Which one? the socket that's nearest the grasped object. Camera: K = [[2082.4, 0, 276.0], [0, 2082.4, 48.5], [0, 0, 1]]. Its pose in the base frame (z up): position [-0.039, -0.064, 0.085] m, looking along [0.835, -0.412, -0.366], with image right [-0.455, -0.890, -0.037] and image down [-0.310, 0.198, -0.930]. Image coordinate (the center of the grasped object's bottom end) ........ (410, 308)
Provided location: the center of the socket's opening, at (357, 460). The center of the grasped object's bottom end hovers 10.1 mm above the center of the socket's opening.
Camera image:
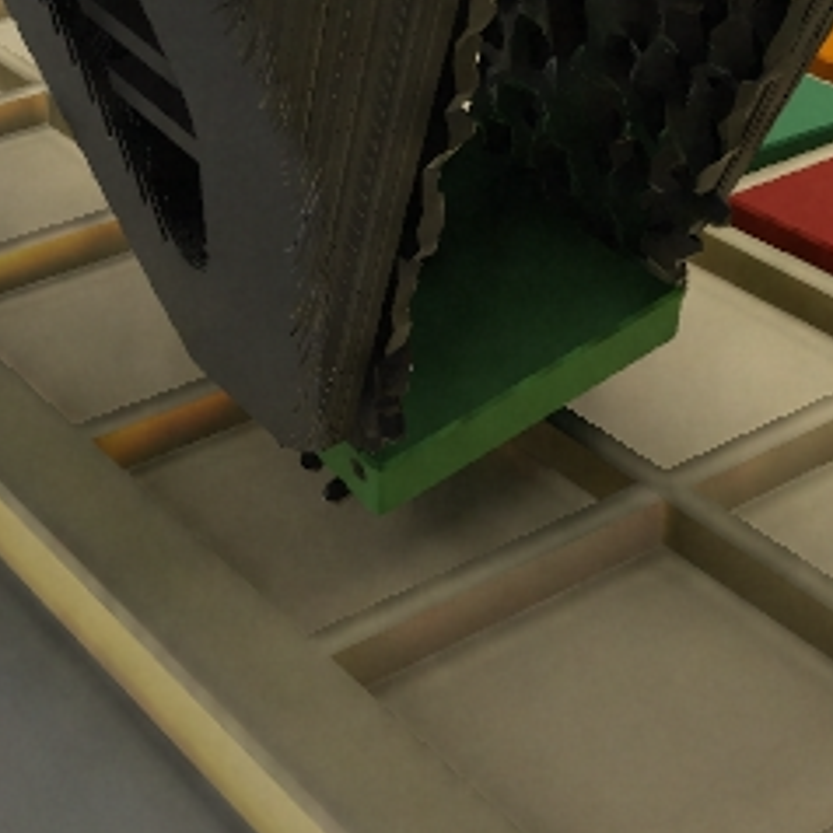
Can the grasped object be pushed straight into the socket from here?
No. Tilt the grasped object's top 18 degrees to the far side, pivoting on its bottom. Move the grasped object 4 mm left and 3 mm to the near side. Then push it straight in.

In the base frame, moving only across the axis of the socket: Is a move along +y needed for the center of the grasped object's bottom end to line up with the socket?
yes

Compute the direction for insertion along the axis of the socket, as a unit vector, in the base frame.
[0.00, 0.00, -1.00]

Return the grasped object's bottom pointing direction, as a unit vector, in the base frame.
[0.28, -0.12, -0.95]

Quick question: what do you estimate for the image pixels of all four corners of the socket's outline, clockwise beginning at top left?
(84, 439), (397, 323), (644, 483), (305, 637)

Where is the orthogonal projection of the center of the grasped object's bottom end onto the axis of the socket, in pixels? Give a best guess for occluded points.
(353, 331)

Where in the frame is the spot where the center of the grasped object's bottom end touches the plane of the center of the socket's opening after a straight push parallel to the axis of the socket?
(412, 436)
